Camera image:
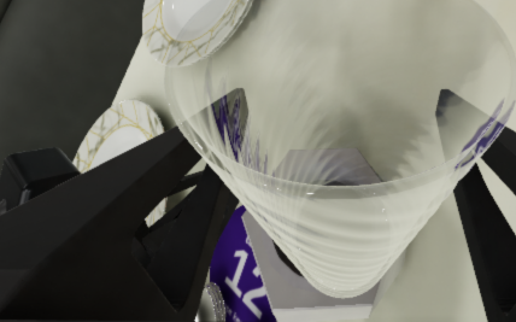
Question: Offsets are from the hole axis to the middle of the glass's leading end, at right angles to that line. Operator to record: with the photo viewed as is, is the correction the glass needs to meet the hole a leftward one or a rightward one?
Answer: Leftward
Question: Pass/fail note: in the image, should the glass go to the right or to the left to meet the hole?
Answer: To the left
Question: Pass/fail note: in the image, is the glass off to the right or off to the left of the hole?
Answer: Off to the right
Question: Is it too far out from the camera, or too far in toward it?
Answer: Too far in toward the camera, 13.3 mm.
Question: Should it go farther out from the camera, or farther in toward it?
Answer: Farther out from the camera, 13.3 mm.
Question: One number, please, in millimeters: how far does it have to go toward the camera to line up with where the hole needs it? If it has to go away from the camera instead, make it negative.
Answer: -13.3 mm
